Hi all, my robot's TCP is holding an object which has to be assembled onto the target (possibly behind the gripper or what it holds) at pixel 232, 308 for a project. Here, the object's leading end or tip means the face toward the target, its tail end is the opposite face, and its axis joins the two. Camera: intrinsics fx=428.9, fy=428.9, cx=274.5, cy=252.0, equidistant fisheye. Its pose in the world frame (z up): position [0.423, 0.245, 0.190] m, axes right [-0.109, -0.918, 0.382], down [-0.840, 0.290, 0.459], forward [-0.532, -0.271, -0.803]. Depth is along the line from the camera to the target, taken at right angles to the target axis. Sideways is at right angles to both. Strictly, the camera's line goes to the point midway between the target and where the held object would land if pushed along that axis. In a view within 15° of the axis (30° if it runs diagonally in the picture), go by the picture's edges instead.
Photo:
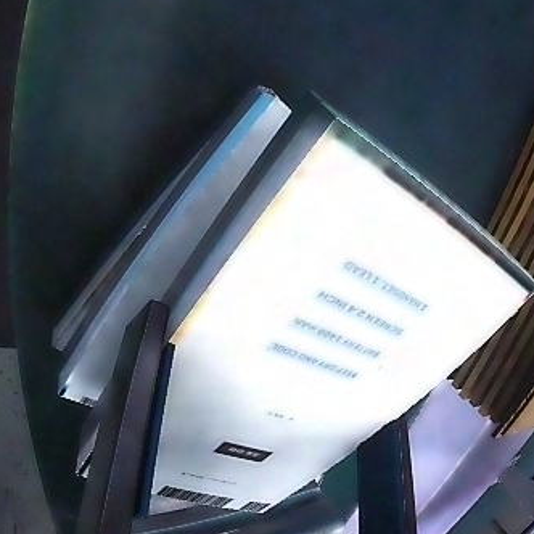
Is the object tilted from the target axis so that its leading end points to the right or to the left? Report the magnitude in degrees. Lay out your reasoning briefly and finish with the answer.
Leading end at (272, 351)
20 mm back along its center line: (282, 397)
If it were straight, that would be at (296, 391)
The difference has a component of 15.9 px to the left
At about 3.19 px/mm, that's 15.9 / 3.19 = 5.0 mm
Its tail end leans asin(5.0 / 20) = 14° that way, so its leading end points to the right
So: Right, 14°

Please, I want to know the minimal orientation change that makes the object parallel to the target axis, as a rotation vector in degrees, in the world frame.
[14, 3, 0]

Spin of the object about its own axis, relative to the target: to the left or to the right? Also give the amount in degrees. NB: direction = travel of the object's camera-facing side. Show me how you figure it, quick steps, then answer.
Across its leading end, its midline runs from (156, 305) to (360, 383)
Matched to the target, that would run from (167, 292) to (349, 392)
So it's rolled about 8° to the left
So: Left, 8°

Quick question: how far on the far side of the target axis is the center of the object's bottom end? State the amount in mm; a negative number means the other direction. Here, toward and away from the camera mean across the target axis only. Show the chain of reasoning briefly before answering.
Leading end at (272, 351), target at (232, 308)
Gap along the axis ≈ 38.8 mm
Pushed straight on, it lands at (237, 292)
Its miss has a component of 12.0 px nearer to the camera
Scale that way ≈ 1.86 px/mm
Offset = 12.0 / 1.86 = 6.5 mm
So: -6.5

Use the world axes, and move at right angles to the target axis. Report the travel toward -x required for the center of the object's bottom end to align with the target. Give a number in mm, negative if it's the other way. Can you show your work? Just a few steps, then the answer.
Move to the right ≈ -5.1 mm, along [0.24, -0.97, 0.00]
Move further from the camera ≈ 6.5 mm, along [-0.97, -0.24, 0.00]
x: -5.1 × 0.24 + 6.5 × -0.97 = -7.5 mm
So: 7.5

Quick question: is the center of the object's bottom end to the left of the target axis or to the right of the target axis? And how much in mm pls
Right, 5.1 mm

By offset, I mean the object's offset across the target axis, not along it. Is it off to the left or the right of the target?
right

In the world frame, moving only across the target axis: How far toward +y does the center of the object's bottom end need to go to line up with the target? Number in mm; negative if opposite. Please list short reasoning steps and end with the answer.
Move to the right ≈ -5.1 mm, along [0.24, -0.97, 0.00]
Move further from the camera ≈ 6.5 mm, along [-0.97, -0.24, 0.00]
y: -5.1 × -0.97 + 6.5 × -0.24 = 3.4 mm
So: 3.4

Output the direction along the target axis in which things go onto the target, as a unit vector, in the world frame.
[0.00, 0.00, -1.00]

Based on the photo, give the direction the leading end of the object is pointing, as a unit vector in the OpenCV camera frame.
[-0.15, -0.56, 0.82]

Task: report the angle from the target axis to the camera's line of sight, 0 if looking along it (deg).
40°

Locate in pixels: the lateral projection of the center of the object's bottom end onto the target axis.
(266, 369)

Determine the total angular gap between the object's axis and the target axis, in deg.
14°
